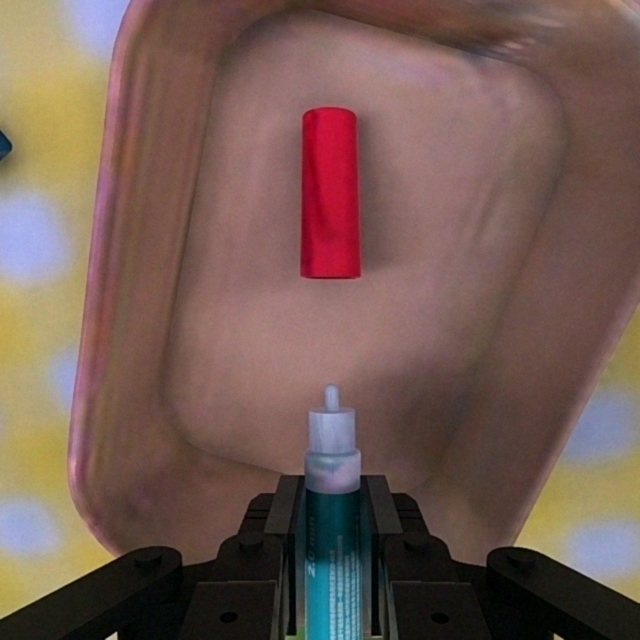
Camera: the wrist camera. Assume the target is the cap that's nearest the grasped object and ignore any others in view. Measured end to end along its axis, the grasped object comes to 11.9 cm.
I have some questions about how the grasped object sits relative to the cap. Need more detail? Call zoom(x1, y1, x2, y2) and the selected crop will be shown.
zoom(200, 240, 510, 550)
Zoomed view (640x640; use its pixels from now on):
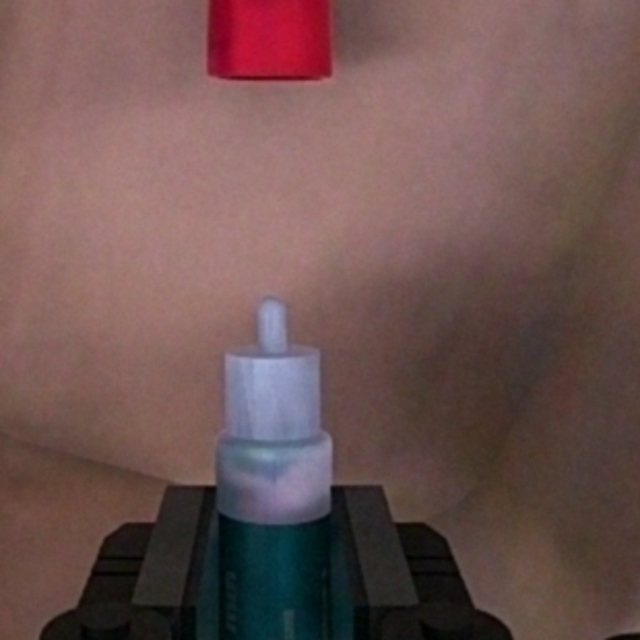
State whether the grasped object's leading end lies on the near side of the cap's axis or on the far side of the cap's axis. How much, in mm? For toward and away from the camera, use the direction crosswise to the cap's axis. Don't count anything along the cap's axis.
Can't tell exactly from this view: somewhere between 6.0 mm to the near side and 17.0 mm to the far side. A closer look or another angle would help.
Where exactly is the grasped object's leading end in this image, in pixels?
(271, 295)
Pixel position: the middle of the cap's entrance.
(269, 77)
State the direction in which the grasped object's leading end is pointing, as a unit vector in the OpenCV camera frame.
[-0.01, -1.00, 0.01]
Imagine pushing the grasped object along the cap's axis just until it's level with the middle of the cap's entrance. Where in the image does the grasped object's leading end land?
(270, 78)
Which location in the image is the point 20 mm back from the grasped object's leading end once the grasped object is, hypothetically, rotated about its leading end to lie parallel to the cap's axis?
(271, 447)
